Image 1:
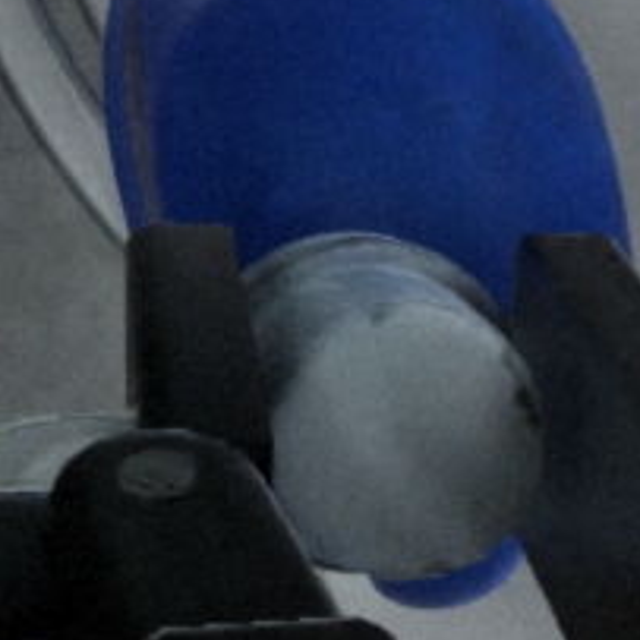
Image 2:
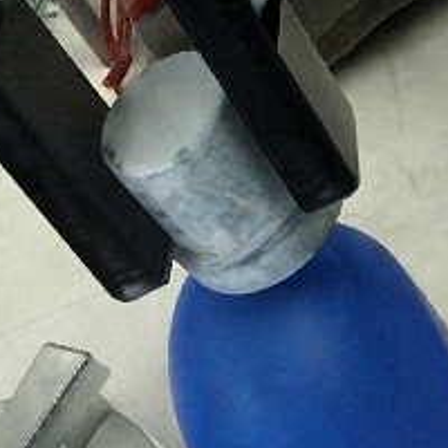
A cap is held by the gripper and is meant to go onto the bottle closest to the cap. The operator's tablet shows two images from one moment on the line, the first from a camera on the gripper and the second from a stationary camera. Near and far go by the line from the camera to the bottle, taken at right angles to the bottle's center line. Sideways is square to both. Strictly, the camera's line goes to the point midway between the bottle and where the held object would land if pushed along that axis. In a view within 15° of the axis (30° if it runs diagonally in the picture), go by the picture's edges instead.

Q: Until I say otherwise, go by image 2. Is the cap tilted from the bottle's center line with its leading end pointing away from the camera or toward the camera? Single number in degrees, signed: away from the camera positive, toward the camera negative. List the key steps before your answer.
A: If it were straight, the cap would be seen about 52° from end-on
It's seen about 47° from end-on
Its tail end leans 52 - 47 = 5° toward the camera, so its leading end points away from the camera
Answer: 5
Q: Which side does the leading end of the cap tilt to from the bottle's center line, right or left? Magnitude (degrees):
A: 7 degrees right
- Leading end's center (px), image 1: x=346, y=394
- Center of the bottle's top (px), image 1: x=434, y=338
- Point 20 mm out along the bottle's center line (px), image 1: x=471, y=403
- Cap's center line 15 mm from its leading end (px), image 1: x=382, y=422
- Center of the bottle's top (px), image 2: x=237, y=276
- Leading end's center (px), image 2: x=264, y=212
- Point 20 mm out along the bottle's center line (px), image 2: x=162, y=181
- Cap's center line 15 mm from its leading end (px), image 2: x=203, y=152
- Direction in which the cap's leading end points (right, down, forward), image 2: [0.48, 0.53, 0.70]
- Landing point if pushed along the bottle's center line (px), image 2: x=284, y=239
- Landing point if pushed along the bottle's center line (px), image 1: x=339, y=376
